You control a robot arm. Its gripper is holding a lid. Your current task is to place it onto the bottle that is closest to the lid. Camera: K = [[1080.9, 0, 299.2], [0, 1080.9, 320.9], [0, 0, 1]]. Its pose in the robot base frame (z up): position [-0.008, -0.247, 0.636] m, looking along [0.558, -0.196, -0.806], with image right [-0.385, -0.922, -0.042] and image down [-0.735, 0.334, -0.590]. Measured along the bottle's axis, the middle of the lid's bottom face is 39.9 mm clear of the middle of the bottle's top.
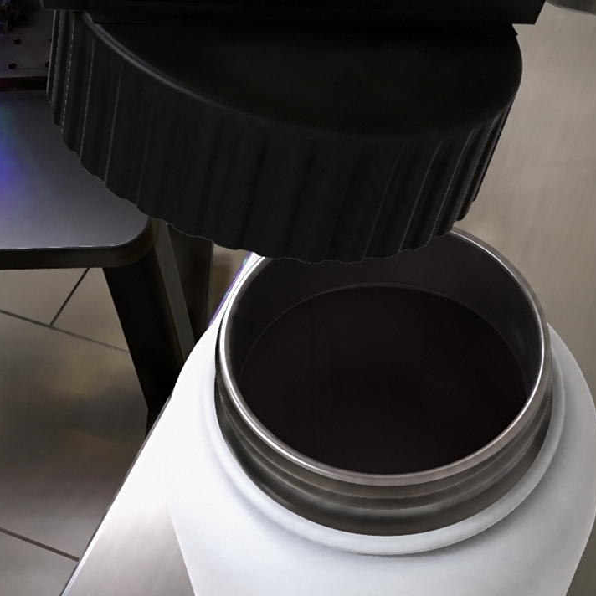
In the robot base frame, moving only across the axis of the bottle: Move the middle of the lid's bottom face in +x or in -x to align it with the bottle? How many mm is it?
20 mm -x
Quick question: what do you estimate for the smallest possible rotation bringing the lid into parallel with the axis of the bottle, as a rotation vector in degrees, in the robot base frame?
[-18, -3, 0]
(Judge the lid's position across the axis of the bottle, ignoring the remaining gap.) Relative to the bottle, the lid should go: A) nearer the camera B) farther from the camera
A
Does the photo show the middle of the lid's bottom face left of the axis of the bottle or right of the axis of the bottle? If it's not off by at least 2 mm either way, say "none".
left
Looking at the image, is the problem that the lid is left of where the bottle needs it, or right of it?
It's left of it.
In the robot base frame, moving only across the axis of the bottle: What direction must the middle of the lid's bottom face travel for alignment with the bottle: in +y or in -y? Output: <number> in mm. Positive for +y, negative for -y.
-11
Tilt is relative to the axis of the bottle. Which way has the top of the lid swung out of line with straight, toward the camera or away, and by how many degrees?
Away from the camera, 10°
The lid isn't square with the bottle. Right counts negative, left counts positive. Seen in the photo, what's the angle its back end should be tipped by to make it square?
16°
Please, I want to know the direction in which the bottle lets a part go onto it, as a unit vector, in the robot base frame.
[0.00, 0.00, -1.00]
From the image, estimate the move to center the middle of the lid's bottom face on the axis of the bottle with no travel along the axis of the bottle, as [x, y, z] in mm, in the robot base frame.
[-19.7, -11.1, 0.0]
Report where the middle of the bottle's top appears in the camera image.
(383, 335)
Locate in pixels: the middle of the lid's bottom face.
(270, 117)
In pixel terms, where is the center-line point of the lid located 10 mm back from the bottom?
(285, 62)
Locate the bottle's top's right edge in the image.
(552, 330)
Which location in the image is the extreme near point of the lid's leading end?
(277, 262)
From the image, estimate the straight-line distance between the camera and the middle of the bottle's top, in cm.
19.3 cm
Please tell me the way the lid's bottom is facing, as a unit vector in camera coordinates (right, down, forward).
[-0.23, 0.70, 0.67]
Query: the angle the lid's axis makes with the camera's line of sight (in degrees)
57
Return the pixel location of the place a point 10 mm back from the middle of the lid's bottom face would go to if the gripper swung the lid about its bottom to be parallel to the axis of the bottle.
(266, 68)
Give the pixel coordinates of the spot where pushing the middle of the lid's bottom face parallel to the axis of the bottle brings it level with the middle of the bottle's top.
(284, 276)
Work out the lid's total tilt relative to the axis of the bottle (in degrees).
19
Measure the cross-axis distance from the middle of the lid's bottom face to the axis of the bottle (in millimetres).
23
